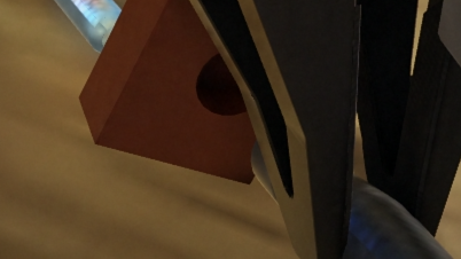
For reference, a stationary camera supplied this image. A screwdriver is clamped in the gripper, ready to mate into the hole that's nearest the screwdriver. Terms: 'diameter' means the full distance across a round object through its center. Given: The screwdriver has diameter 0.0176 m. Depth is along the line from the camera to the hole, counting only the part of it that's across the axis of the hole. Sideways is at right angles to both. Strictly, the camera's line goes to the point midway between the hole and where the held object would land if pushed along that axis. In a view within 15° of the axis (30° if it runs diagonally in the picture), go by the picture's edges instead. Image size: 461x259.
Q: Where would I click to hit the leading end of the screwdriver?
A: (286, 154)

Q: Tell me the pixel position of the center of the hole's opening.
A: (234, 81)

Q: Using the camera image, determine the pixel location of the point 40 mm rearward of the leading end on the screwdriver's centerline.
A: (368, 233)

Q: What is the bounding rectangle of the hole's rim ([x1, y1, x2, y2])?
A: [196, 47, 272, 115]

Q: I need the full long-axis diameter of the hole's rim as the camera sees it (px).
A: 80 px

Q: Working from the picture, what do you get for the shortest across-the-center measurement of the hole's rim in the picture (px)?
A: 64 px

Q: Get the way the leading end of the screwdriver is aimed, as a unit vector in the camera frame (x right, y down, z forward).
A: [-0.29, -0.30, 0.91]

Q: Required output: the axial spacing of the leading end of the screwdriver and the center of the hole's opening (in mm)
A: 36.4 mm

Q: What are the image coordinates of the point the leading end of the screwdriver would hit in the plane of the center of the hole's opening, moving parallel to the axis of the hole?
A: (238, 69)

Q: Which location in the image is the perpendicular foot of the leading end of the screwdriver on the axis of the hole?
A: (282, 167)

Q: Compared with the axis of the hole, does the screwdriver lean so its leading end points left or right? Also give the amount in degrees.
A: Left, 8°

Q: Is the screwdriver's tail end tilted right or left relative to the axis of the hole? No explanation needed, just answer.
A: Right

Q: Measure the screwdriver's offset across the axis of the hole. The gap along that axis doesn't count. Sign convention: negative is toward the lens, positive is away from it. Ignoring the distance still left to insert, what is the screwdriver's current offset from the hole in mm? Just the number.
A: -2.7

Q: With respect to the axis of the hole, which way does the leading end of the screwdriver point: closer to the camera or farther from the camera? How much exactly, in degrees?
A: Farther, 9°

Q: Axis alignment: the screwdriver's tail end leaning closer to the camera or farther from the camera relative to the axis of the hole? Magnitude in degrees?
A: Closer, 9°

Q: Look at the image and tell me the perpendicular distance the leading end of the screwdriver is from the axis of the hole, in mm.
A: 3.5 mm
